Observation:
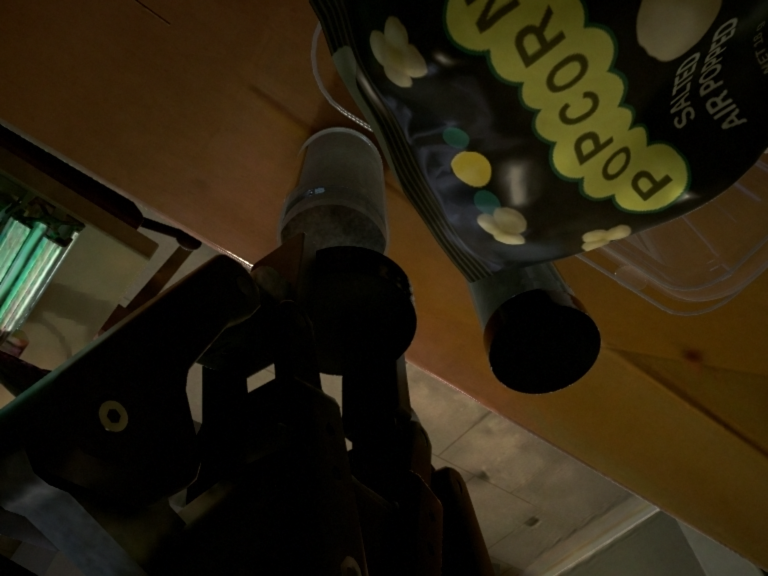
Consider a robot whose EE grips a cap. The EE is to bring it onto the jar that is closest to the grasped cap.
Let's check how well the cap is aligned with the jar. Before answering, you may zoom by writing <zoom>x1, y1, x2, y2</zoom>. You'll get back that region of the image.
<zoom>250, 160, 500, 410</zoom>
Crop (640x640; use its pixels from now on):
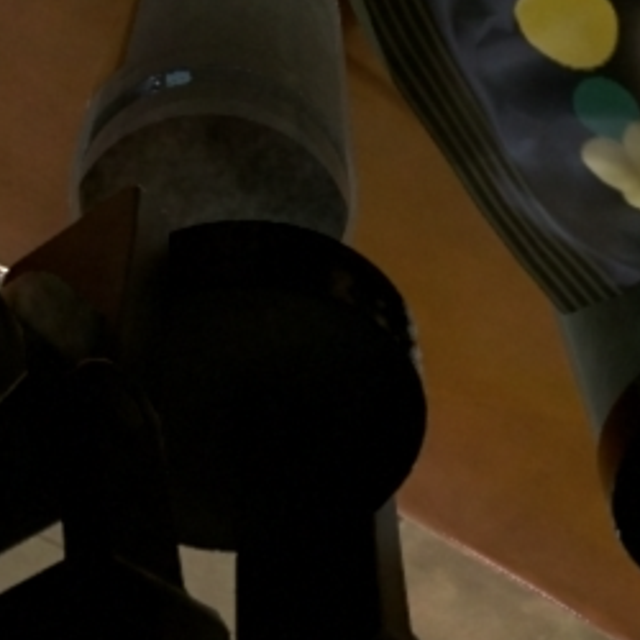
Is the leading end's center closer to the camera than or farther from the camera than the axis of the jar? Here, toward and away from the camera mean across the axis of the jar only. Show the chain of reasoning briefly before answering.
Leading end at [245, 362], jar at [213, 218]
Gap along the axis ≈ 27.5 mm
Pushed straight on, it lands at [248, 258]
Its miss has a component of 37.4 px farther from the camera
Scale that way ≈ 6.18 px/mm
Offset = 37.4 / 6.18 = 6.1 mm
Answer: Farther
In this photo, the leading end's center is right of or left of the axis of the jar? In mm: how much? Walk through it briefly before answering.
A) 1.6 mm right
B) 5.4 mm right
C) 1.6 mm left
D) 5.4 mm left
Leading end at [245, 362], jar at [213, 218]
Gap along the axis ≈ 27.5 mm
Pushed straight on, it lands at [248, 258]
Its miss has a component of 37.9 px right
Scale that way ≈ 7.01 px/mm
Offset = 37.9 / 7.01 = 5.4 mm
Answer: B
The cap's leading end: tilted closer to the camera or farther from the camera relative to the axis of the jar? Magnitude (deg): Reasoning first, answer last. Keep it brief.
If it were straight, the cap would be seen about 33° from end-on
It's seen about 40° from end-on
Its tail end leans 40 - 33 = 7° farther from the camera, so its leading end points closer to the camera
Answer: Closer, 7°
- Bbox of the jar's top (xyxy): [84, 99, 339, 328]
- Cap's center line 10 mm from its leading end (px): [245, 415]
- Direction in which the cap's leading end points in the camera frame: [-0.05, -0.62, 0.78]
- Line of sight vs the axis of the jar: 27°
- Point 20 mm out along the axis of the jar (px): [207, 289]
